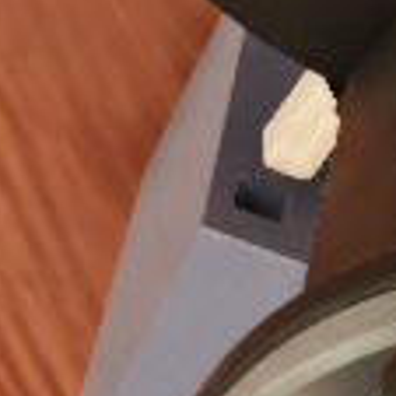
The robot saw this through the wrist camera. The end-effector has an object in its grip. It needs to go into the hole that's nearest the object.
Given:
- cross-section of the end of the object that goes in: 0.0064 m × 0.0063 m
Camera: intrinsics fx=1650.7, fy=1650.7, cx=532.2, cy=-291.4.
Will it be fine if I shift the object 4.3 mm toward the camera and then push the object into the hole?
No. Tilt the object's rear end 7 degrees left, pivoting on its leading end. Turn it 8 degrees clockwise, as seen from its rear end. Then make that move, and slide it straight in.
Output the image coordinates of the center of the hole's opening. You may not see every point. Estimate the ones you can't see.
(265, 197)
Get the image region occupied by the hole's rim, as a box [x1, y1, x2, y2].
[233, 169, 294, 227]
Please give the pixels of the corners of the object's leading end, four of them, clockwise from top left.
(261, 132), (306, 151), (307, 184), (260, 166)
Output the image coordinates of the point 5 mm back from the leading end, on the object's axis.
(305, 129)
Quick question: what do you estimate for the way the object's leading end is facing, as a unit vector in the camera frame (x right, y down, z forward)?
[-0.55, 0.78, 0.30]
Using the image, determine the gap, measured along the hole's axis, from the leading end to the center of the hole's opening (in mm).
3.1 mm
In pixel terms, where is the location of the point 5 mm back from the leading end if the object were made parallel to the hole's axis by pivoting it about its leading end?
(300, 126)
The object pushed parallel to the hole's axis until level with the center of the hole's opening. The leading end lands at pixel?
(273, 178)
